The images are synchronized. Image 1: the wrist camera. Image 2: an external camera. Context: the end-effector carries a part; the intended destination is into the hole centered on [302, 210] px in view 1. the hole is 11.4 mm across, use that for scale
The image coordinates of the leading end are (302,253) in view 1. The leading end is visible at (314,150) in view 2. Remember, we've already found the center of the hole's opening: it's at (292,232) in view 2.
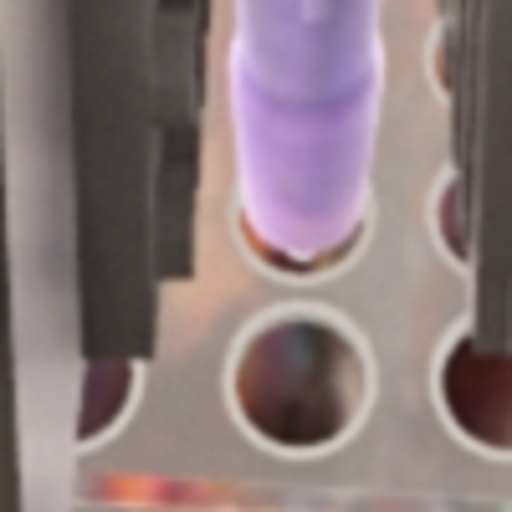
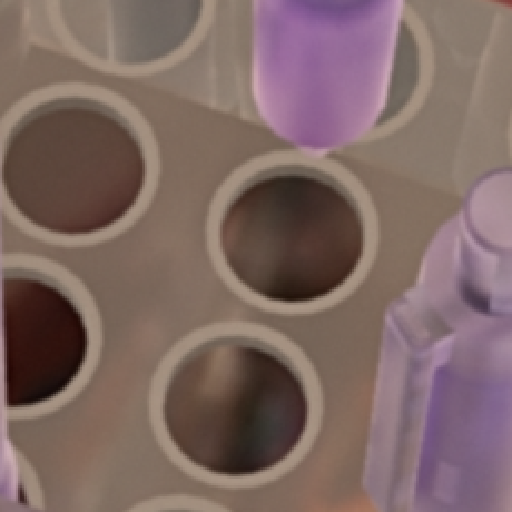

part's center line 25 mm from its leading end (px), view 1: (304,154)
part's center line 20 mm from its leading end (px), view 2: (321,68)
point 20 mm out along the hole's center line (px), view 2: (299,152)
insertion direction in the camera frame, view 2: [-0.05, 0.26, 0.97]
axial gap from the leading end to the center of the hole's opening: 5 mm
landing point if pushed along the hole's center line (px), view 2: (312,170)
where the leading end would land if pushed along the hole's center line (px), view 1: (302,270)
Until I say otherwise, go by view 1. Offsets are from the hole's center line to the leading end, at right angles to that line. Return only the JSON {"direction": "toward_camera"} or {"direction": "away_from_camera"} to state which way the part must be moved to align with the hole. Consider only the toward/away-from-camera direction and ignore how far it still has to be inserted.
{"direction": "away_from_camera"}
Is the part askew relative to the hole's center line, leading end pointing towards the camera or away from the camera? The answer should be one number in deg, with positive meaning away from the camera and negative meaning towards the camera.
0
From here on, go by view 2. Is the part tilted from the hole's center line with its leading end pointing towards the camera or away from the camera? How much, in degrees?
0 degrees
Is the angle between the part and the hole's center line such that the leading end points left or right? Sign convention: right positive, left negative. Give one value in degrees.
0
